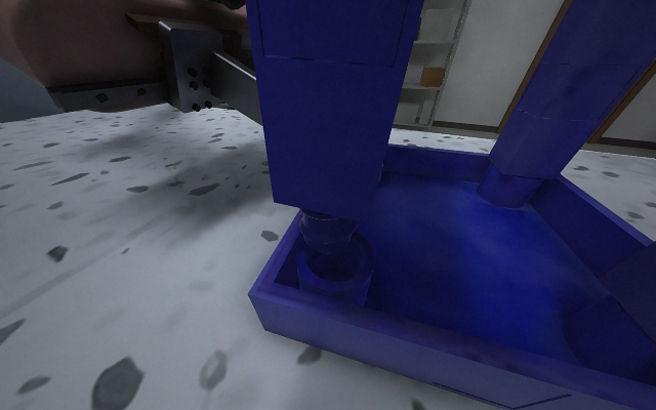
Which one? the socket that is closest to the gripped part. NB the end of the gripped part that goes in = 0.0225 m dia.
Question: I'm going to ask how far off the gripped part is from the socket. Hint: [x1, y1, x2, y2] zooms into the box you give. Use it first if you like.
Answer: [180, 0, 550, 370]
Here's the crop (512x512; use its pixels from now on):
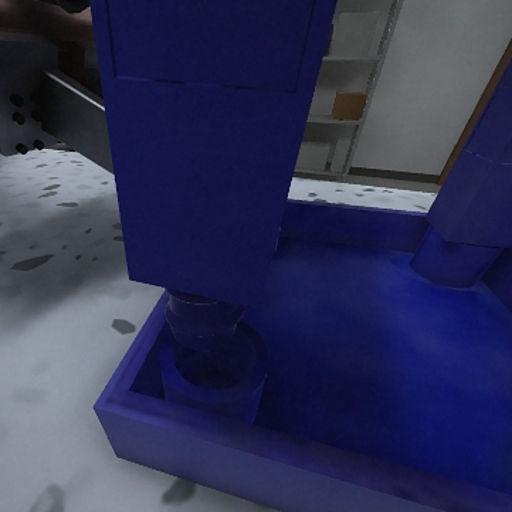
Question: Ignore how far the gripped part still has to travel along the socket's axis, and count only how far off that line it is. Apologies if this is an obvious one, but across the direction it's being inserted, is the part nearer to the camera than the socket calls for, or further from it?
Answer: further
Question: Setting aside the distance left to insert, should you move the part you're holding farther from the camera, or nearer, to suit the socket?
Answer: Nearer
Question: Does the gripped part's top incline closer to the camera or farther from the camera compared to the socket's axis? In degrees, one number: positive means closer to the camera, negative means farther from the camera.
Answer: +0.3
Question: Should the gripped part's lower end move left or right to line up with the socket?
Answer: right
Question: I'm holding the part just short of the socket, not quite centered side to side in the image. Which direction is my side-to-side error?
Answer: Leftward.
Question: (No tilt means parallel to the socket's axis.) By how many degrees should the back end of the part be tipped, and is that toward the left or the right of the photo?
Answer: 2.9°, toward the left.
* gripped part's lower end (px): (203, 326)
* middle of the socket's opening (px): (214, 351)
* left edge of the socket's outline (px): (172, 350)
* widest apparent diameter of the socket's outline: 84 px
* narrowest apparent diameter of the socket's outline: 68 px
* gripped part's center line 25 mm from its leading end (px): (208, 260)
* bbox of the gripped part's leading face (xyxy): [170, 304, 235, 352]
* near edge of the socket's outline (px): (213, 390)
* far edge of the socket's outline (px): (214, 321)
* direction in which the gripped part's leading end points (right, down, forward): [-0.06, 0.79, 0.62]
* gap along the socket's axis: 0.24 cm
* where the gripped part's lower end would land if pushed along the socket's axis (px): (203, 331)
